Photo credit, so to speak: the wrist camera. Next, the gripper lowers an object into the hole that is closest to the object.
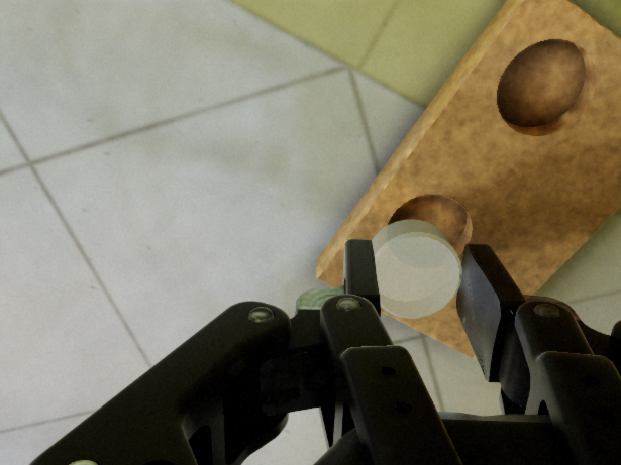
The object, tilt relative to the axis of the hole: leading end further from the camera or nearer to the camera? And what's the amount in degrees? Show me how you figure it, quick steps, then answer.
If it were straight, the object would be seen about 33° from end-on
It's seen about 23° from end-on
Its back end leans 33 - 23 = 10° nearer to the camera, so its leading end points further from the camera
=> 10 deg further
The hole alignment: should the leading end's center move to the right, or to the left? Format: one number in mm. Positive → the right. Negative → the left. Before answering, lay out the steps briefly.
Leading end at (408, 261), hole at (429, 232)
Gap along the axis ≈ 13.2 mm
Pushed straight in, it lands at (403, 239)
Its miss has a component of 26.2 px to the left
Scale that way ≈ 3.12 px/mm
Offset = 26.2 / 3.12 = 8.4 mm
=> +8.4
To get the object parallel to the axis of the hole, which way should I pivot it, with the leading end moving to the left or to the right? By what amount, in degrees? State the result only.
4 deg right
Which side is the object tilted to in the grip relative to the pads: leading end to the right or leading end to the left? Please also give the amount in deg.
0 deg
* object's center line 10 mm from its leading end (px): (413, 273)
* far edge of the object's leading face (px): (420, 299)
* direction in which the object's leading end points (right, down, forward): [0.00, -0.33, 0.94]
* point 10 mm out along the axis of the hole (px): (434, 248)
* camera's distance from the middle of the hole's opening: 19.1 cm
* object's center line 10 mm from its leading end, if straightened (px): (413, 279)
